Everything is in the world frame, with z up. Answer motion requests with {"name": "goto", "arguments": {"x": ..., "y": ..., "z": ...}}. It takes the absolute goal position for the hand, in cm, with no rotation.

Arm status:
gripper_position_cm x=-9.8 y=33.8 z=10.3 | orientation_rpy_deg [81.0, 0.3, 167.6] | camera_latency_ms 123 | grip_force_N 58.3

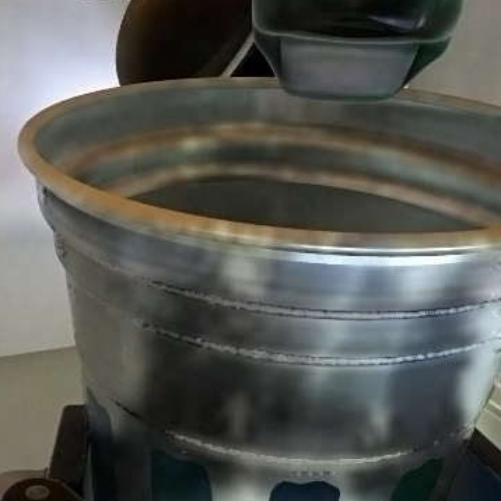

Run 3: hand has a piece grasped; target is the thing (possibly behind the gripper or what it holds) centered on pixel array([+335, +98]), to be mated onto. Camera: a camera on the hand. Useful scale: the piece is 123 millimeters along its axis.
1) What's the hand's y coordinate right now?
33.8

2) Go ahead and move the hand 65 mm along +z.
{"name": "goto", "arguments": {"x": -9.8, "y": 33.8, "z": 16.8}}
